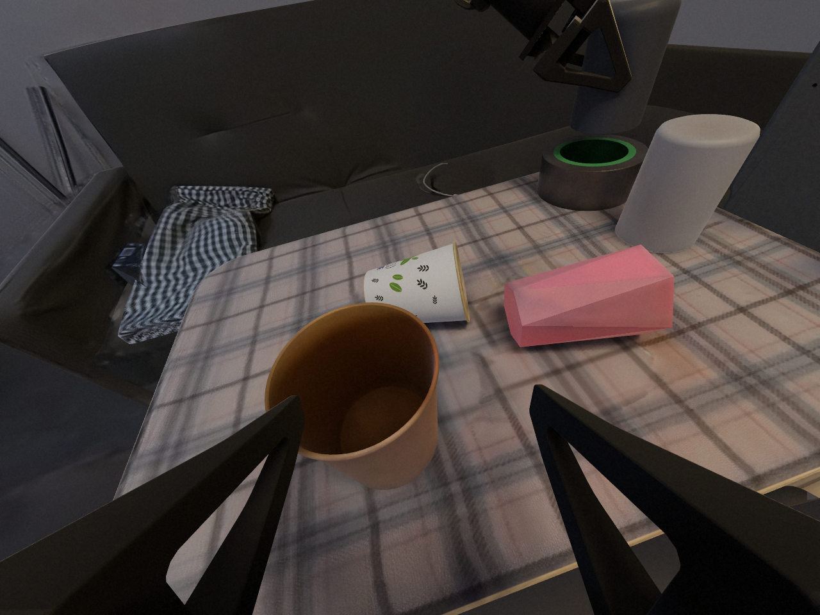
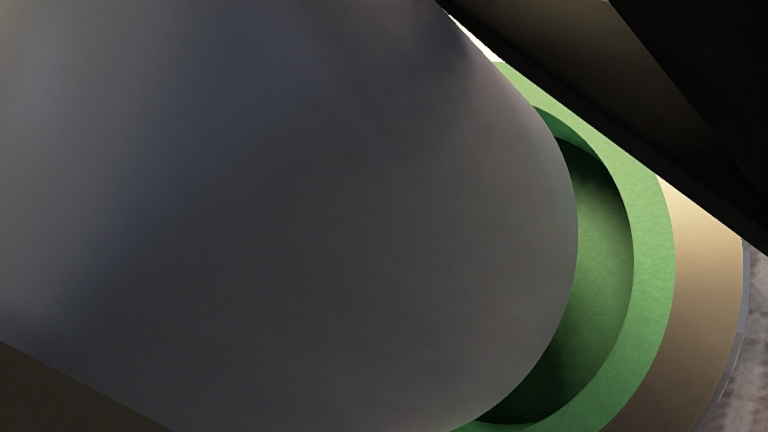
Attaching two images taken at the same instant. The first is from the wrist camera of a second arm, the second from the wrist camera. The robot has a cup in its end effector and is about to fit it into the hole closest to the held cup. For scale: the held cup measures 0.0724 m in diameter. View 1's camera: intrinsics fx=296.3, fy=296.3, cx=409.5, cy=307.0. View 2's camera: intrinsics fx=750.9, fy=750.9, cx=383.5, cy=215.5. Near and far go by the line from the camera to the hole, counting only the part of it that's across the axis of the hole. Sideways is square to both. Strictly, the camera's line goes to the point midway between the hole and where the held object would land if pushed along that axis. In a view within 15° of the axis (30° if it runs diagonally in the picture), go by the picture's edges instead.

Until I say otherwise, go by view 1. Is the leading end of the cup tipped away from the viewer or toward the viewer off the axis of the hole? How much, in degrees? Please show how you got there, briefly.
If it were straight, the cup would be seen about 73° from end-on
It's seen about 72° from end-on
Its tail end leans 73 - 72 = 1° toward the viewer, so its leading end points away from the viewer
So: 1° away
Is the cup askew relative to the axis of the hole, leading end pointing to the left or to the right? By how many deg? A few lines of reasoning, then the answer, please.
Leading end at (603, 122)
50 mm back along its center line: (618, 69)
If it were straight, that would be at (618, 69)
The difference has a component of 0.0 px to the right
At about 1.12 px/mm, that's 0.0 / 1.12 = 0.0 mm
Its tail end leans asin(0.0 / 50) = 0° that way
So: 0°
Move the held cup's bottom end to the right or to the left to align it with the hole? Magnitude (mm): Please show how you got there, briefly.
Leading end at (603, 122), hole at (592, 150)
Gap along the axis ≈ 30.8 mm
Pushed straight in, it lands at (595, 150)
Its miss has a component of 2.8 px to the right
Scale that way ≈ 0.91 px/mm
Offset = 2.8 / 0.91 = 3.1 mm
So: 3.1 mm left
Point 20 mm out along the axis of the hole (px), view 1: (597, 133)
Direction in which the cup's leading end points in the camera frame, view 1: [0.16, 0.67, 0.73]
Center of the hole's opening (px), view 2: (453, 261)
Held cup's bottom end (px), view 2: (378, 238)
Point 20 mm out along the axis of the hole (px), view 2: (417, 251)
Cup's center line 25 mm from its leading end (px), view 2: (309, 217)
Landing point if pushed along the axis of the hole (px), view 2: (440, 255)
